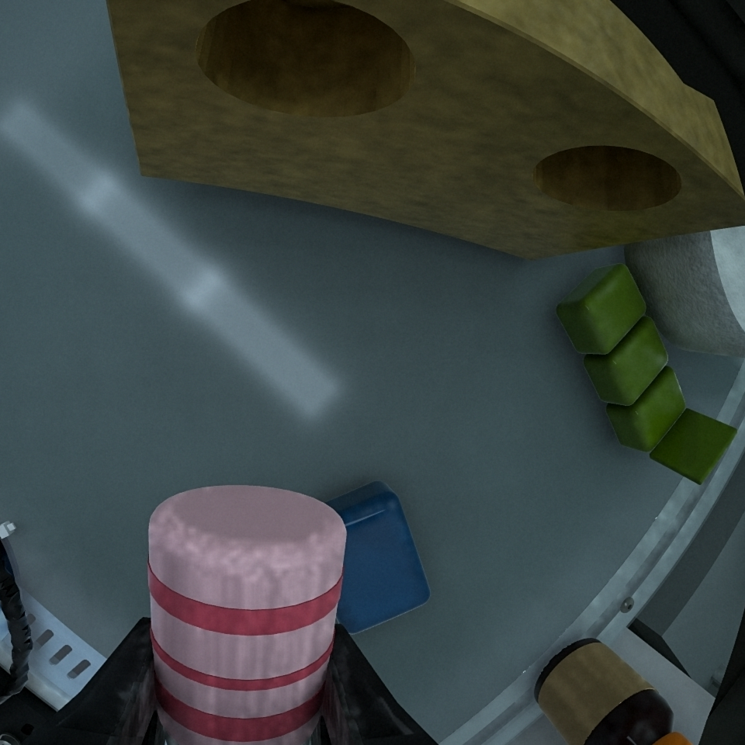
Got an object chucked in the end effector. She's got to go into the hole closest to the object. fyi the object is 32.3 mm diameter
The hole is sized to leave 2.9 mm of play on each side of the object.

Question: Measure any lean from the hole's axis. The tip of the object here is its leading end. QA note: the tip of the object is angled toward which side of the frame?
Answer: Left
